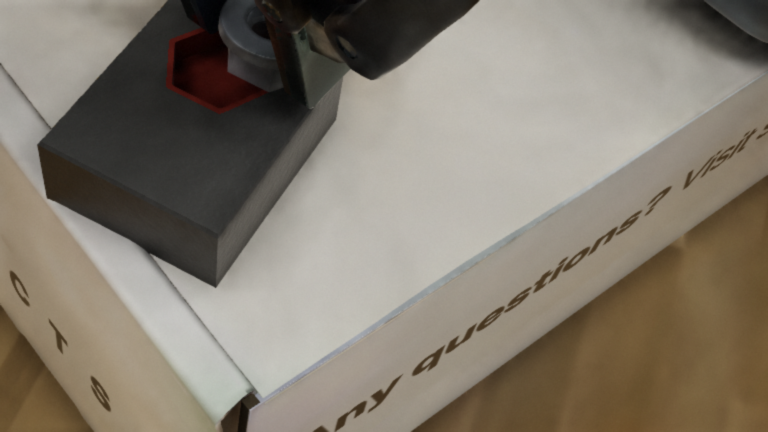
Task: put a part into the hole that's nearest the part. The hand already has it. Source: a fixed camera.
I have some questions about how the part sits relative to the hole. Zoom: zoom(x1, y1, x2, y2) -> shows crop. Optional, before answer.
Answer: zoom(130, 0, 450, 320)
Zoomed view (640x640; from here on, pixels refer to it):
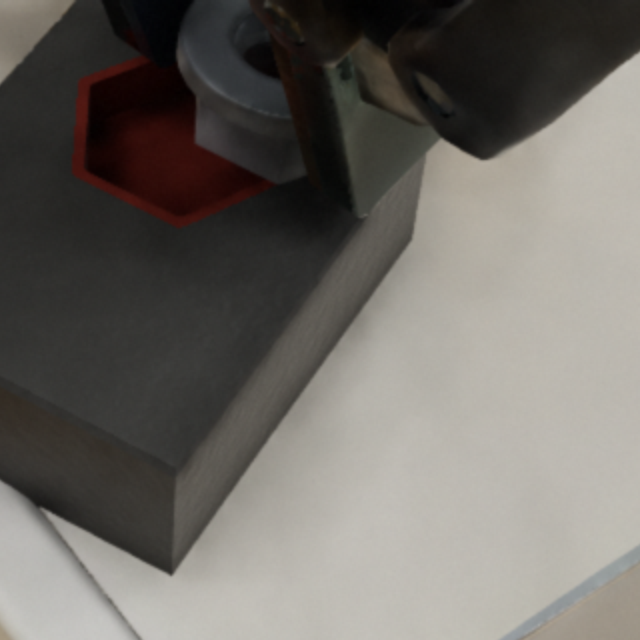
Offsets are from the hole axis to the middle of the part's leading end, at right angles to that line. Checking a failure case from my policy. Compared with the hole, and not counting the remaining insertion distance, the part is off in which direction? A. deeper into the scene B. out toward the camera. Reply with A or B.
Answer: B
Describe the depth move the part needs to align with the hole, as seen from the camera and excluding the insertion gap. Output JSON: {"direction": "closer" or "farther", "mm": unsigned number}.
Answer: {"direction": "farther", "mm": 0.8}
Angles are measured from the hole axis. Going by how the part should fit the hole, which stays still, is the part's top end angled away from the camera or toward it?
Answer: The top end is angled 6 degrees away from the camera.
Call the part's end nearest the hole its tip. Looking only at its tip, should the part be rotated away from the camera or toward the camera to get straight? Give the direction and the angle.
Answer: Away from the camera, 6°
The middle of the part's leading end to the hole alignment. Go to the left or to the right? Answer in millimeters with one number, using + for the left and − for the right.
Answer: 10.6
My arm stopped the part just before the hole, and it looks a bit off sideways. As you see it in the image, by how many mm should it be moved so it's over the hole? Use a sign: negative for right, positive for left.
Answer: +10.6 mm
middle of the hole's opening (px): (183, 130)
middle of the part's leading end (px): (277, 120)
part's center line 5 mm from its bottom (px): (281, 88)
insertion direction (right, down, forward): [-0.14, 0.55, 0.83]
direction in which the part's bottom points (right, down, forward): [-0.18, 0.63, 0.76]
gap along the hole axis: 4.0 mm
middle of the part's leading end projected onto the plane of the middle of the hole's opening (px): (275, 143)
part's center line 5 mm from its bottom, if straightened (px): (279, 91)
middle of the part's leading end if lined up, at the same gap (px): (184, 107)
